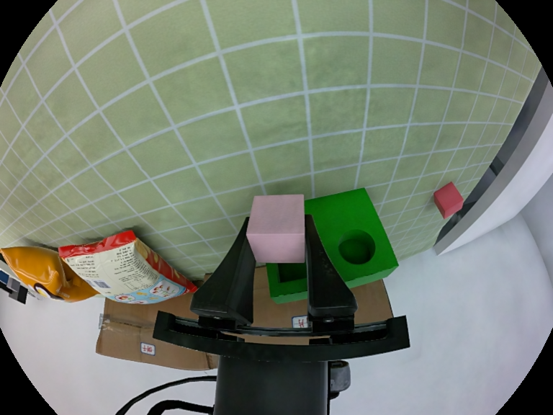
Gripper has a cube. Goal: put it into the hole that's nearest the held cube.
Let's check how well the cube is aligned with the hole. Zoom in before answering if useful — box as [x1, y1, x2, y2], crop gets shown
[220, 180, 340, 300]
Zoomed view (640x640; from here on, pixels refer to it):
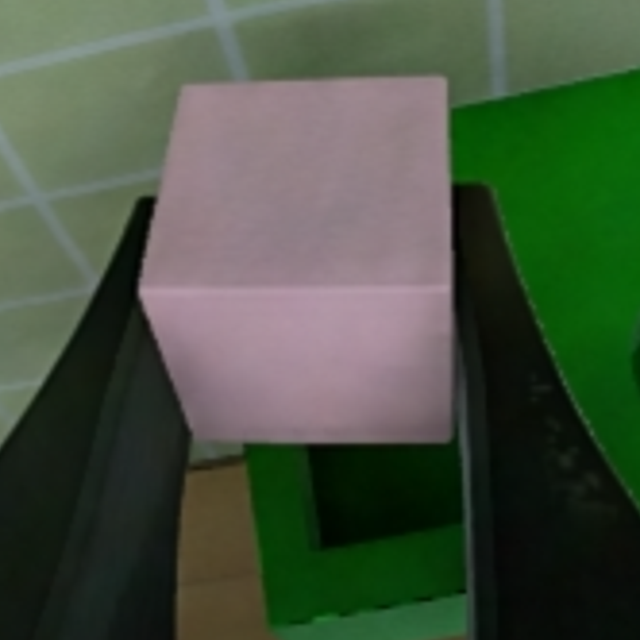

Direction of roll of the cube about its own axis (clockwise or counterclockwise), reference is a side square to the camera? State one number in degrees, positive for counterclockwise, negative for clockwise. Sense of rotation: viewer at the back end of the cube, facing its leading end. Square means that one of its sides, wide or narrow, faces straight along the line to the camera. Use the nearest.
-10.8

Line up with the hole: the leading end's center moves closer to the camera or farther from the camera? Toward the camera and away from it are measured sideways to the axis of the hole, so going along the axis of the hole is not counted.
Closer

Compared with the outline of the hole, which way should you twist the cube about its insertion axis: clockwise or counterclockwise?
Twist it counterclockwise.

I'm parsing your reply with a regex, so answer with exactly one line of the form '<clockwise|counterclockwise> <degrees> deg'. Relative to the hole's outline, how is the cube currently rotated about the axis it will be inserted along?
clockwise 10.9 deg

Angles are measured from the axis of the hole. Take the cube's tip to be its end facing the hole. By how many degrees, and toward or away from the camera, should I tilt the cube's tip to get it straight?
8.2 degrees, away from the camera.

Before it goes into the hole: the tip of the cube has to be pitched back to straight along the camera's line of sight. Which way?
Away from the lens

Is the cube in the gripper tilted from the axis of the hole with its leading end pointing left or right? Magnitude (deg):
4.7 degrees left

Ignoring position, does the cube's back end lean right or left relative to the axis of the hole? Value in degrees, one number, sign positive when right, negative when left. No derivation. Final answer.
4.7

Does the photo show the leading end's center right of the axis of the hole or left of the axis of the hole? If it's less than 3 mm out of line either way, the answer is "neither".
Left

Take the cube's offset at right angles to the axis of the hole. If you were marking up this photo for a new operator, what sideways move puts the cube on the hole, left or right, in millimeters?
Right, 6.6 mm
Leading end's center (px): (328, 338)
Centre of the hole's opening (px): (399, 431)
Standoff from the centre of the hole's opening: 32.8 mm
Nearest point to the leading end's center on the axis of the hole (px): (380, 350)
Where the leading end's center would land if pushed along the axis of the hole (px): (355, 420)
